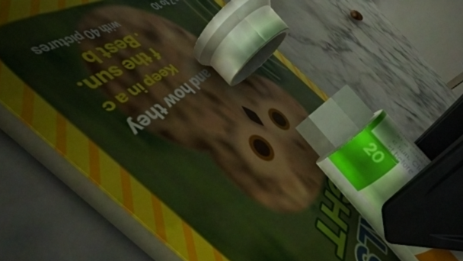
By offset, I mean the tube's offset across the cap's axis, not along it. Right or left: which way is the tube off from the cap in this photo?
It's off to the right.
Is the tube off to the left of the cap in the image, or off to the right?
It's off to the right.
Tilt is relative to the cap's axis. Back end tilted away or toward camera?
toward
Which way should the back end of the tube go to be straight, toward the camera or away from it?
Away from the camera, by 4.2°.
